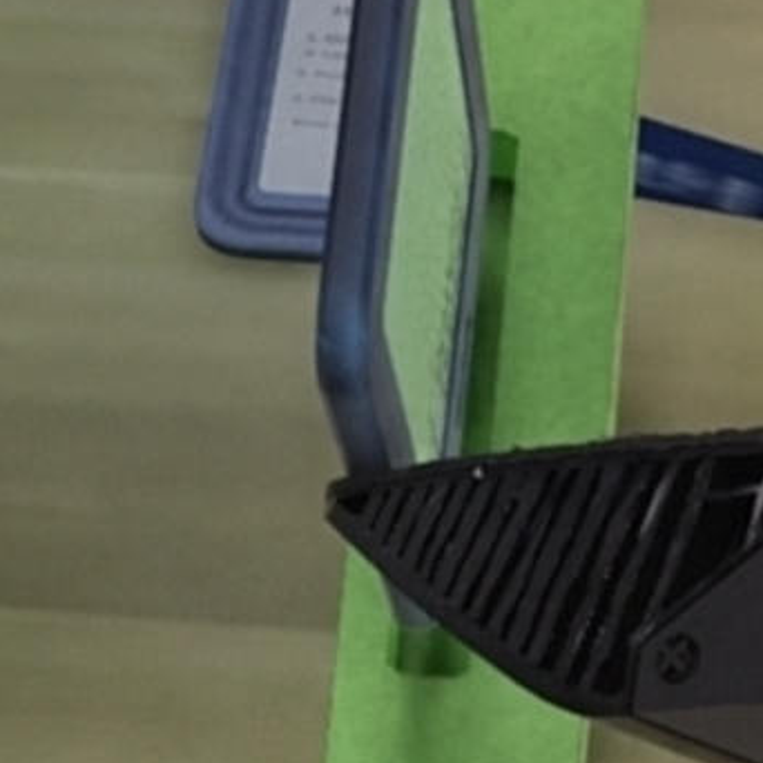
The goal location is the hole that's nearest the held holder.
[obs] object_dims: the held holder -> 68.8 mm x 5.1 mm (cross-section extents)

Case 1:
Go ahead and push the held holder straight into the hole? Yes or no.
Yes. It's lined up and straight, so guide it straight in.
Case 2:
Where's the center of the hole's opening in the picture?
x=453, y=396
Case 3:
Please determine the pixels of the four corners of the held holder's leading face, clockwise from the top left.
x=452, y=167, x=490, y=169, x=442, y=615, x=403, y=612
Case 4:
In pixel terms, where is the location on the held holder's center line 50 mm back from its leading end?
x=419, y=251
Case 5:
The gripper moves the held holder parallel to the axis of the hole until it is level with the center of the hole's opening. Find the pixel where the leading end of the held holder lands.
x=448, y=394
